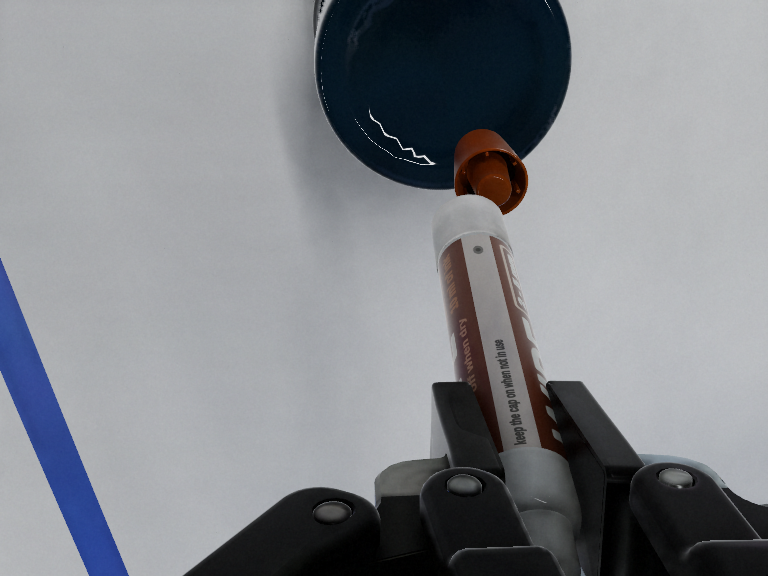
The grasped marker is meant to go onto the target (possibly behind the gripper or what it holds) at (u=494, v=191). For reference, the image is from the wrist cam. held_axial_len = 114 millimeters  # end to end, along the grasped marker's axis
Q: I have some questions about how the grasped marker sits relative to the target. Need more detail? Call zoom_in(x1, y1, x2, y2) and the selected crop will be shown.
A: zoom_in(390, 160, 550, 320)
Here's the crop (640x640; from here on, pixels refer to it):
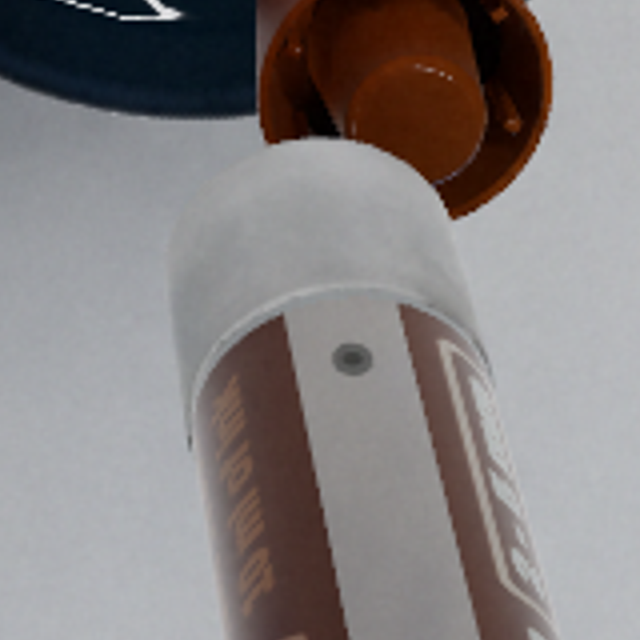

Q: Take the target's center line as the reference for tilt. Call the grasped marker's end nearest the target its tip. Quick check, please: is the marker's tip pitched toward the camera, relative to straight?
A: Yes

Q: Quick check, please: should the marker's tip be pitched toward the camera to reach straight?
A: No

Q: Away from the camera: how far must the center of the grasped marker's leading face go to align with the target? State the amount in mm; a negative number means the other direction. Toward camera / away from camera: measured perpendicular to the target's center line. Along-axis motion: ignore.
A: -4

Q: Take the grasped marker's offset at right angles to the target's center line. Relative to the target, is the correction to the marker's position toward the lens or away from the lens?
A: Toward the lens

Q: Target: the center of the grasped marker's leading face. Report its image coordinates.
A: (308, 261)

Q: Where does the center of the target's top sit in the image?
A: (417, 126)

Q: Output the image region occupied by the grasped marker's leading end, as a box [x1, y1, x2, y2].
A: [162, 136, 454, 381]

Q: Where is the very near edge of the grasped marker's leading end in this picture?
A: (268, 143)

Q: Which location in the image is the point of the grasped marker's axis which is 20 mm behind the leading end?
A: (349, 454)

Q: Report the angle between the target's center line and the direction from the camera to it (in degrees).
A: 22

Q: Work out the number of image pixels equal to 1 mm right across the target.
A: 16.4

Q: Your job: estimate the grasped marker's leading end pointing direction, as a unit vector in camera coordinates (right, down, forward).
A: [-0.04, -0.60, 0.80]

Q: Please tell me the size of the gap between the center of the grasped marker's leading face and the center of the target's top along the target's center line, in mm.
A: 6

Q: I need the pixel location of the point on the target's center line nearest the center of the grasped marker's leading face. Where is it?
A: (430, 161)

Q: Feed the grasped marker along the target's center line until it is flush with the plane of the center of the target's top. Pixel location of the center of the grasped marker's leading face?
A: (298, 225)

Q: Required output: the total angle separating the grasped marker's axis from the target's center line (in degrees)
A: 10

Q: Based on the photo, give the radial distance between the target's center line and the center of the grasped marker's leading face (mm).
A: 10
